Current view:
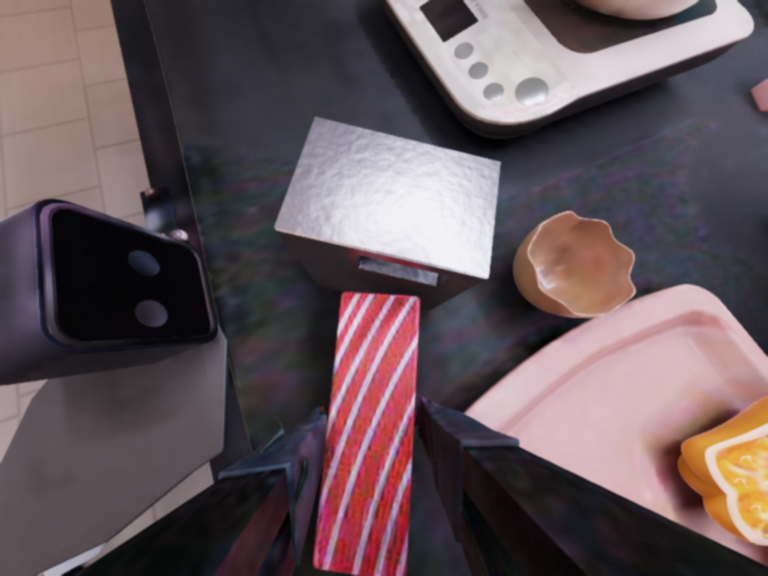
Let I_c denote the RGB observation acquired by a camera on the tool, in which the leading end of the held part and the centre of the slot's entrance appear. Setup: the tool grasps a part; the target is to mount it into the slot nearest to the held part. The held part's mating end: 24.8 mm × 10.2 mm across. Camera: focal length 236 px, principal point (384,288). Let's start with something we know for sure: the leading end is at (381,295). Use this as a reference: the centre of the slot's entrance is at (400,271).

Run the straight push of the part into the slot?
Not yet. Tilt the part's tail end 8° left and 5° closer to the camera, pivoting on its leading end. Roll it 7° clockwise, as seen from its tail end. Shift the part 4.2 mm right and 12.5 mm closer to the camera. Then slide it straight in.
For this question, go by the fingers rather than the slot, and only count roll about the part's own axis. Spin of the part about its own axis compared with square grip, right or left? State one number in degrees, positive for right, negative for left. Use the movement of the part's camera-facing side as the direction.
-6
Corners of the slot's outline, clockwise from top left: (356,254), (450,276), (438,286), (357,267)
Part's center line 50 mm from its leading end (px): (368,462)
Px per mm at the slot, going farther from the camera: 1.2
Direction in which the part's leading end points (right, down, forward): [0.08, -0.98, 0.16]
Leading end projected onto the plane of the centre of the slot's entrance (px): (384,280)
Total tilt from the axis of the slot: 9°
